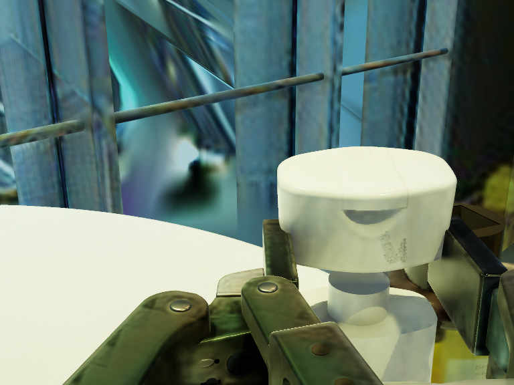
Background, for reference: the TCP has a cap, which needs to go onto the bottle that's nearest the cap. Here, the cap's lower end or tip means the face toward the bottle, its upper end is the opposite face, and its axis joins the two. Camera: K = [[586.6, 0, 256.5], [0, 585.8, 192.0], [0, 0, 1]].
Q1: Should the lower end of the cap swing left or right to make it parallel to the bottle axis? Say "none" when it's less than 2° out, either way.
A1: none

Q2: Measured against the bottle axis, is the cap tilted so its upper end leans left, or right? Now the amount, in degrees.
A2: 1.1° right

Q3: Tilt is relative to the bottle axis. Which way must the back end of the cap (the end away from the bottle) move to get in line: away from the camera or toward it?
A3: Away from the camera

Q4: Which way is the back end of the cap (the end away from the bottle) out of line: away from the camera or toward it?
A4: Toward it

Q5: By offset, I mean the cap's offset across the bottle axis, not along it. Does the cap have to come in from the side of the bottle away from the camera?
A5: No

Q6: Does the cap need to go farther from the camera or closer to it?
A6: Farther from the camera, by 3 mm.
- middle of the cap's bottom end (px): (360, 241)
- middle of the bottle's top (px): (358, 278)
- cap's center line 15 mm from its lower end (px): (363, 195)
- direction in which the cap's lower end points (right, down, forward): [0.03, 0.88, 0.48]
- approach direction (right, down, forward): [0.02, 0.94, 0.34]
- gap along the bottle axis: 13 mm
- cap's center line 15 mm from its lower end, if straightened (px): (362, 192)
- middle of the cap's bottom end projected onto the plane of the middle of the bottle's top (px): (358, 283)
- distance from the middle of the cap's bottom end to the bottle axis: 3 mm
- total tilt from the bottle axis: 8.5°
